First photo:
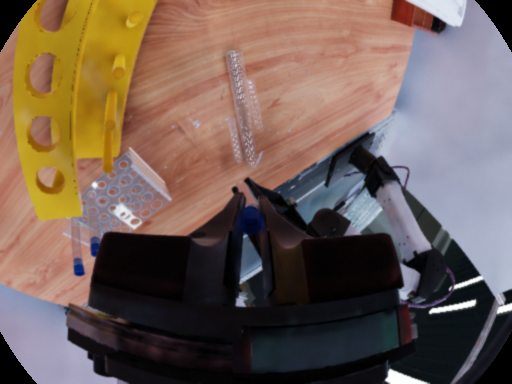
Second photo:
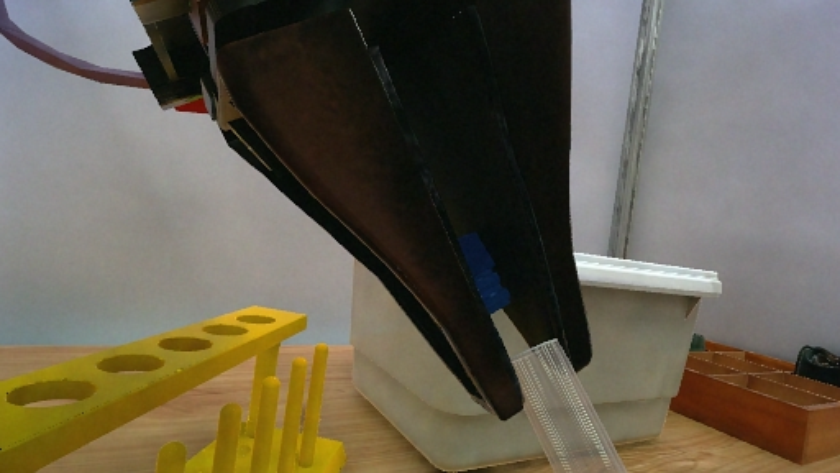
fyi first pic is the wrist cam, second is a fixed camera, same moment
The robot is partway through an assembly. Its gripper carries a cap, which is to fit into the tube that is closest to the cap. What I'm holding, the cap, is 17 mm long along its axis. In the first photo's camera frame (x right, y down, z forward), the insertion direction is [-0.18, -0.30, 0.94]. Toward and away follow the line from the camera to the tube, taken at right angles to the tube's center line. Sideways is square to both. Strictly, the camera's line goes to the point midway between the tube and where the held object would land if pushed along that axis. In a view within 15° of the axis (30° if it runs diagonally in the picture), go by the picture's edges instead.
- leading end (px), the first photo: (251, 211)
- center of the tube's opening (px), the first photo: (252, 209)
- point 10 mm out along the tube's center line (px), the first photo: (254, 215)
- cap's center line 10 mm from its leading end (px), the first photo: (250, 220)
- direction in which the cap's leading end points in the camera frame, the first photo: [0.00, -0.46, 0.89]
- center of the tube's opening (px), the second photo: (530, 351)
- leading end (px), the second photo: (491, 313)
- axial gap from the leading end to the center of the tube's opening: 10.6 mm
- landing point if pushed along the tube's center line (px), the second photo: (514, 360)
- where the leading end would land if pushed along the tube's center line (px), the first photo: (248, 205)
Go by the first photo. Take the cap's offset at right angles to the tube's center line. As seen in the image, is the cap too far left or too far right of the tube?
Too far left
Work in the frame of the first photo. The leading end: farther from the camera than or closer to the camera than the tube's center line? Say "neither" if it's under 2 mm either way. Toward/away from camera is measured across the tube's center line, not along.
closer
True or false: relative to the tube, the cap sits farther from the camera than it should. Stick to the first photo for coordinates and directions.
False
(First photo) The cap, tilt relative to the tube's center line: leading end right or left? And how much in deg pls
13 degrees right
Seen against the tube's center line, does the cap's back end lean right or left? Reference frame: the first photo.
left
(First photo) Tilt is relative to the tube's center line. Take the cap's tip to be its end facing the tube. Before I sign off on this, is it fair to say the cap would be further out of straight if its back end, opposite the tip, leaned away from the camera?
Yes
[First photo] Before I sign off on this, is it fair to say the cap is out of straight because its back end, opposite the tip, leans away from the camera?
Yes
